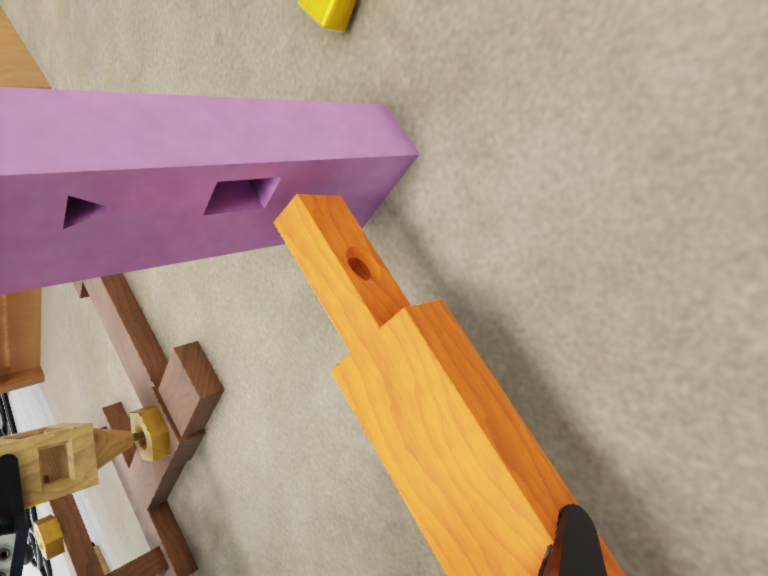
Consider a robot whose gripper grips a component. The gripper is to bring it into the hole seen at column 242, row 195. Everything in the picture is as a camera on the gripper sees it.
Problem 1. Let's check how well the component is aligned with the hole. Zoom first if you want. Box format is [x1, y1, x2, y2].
[130, 100, 460, 430]
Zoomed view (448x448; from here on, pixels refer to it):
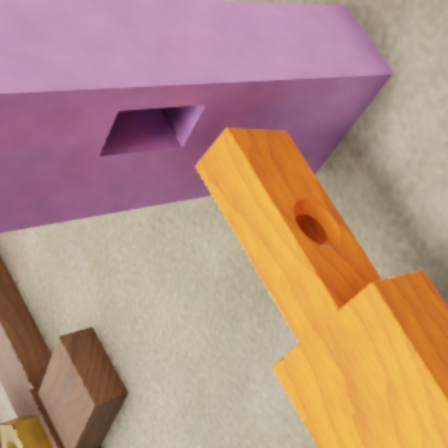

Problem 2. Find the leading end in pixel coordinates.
(241, 147)

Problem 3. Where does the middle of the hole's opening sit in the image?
(153, 130)

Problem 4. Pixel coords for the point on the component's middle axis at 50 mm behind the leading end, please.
(367, 353)

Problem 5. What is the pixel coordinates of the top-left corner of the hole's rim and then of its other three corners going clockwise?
(118, 111), (206, 104), (183, 146), (98, 156)

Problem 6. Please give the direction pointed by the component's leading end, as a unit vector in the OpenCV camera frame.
[-0.52, -0.81, 0.27]

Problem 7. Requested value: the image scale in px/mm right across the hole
5.2

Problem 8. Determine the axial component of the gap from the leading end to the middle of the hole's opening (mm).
7.1 mm

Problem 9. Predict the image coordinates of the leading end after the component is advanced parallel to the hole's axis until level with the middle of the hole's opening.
(225, 121)

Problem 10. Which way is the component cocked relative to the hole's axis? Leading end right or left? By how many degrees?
Left, 1 deg

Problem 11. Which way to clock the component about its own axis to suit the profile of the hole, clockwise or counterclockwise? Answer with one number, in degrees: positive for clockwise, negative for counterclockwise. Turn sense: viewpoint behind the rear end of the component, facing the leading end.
-11

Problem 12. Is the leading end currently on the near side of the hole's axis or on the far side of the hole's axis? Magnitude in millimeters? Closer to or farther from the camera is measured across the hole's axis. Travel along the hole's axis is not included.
Far side, 10.2 mm
